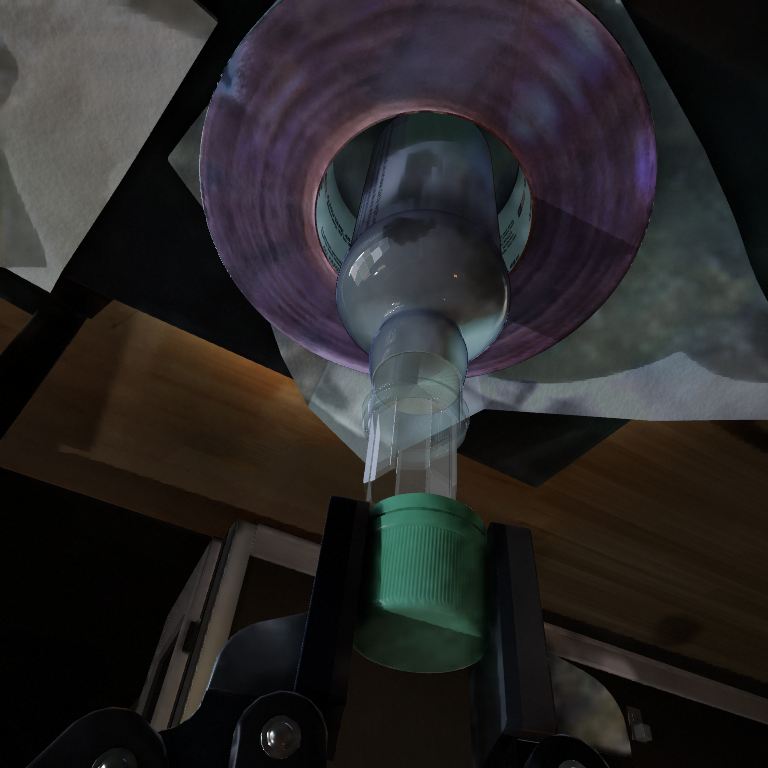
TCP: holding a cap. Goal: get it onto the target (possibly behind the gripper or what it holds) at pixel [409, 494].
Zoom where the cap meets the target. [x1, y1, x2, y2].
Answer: [260, 400, 550, 690]
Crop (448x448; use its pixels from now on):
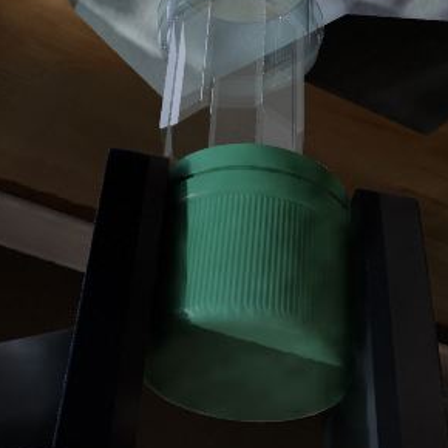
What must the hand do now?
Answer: Tilt the cap's rear end 3° farther from the camera, pivoting on its leading end. Move the cap 3.1 mm left. Then slide it straight on.
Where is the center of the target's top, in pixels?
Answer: [231, 145]
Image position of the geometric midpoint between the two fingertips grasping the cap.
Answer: [249, 215]
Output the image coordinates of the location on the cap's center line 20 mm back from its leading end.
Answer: [243, 353]
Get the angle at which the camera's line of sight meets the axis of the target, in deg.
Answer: 55°
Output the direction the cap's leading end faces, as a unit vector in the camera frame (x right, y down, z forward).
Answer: [0.10, -0.65, 0.75]
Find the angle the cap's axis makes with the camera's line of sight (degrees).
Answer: 55°
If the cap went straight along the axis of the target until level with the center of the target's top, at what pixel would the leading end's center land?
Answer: [254, 148]
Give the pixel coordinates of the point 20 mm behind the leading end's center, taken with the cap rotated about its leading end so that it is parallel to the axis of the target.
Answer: [246, 358]
